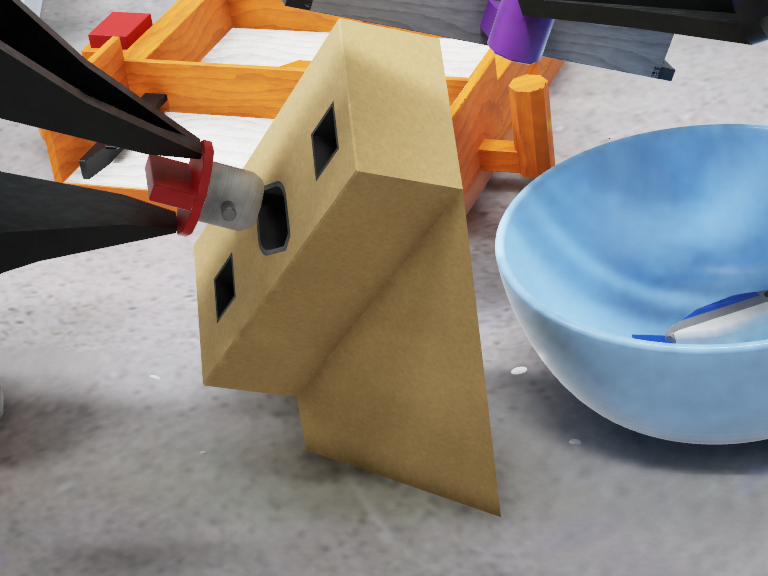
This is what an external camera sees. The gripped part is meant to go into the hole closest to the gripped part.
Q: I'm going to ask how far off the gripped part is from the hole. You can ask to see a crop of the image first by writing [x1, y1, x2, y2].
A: [110, 90, 340, 320]
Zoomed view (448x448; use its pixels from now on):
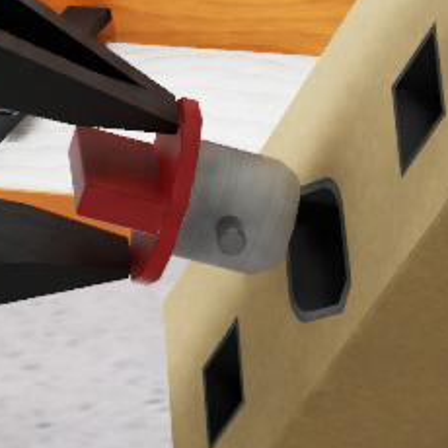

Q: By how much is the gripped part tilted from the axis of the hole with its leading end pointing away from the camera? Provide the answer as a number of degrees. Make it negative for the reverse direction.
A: -8

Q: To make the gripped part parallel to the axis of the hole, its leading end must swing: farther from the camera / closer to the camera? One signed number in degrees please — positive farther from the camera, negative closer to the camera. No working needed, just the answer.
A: 8

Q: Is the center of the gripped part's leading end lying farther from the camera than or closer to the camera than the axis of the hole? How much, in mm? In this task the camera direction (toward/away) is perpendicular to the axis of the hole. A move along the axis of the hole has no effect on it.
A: 3.5 mm closer

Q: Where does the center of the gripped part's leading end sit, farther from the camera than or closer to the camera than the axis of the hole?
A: closer

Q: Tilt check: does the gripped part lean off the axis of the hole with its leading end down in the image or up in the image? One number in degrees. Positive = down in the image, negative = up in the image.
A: 5

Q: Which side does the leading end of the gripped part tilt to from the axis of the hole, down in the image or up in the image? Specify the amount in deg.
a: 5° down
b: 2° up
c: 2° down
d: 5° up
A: a

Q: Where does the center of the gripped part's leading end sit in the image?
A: (285, 222)

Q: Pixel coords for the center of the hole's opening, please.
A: (315, 250)

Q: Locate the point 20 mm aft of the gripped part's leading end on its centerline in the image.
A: (148, 187)

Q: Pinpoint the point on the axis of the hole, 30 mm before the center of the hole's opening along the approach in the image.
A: (115, 218)

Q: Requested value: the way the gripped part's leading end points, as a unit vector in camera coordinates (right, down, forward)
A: [0.93, 0.23, 0.27]

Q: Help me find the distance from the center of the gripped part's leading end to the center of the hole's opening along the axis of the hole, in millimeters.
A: 6.5

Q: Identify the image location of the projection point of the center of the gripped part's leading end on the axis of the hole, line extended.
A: (273, 243)

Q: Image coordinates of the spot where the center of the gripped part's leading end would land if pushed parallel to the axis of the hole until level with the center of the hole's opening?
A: (327, 229)
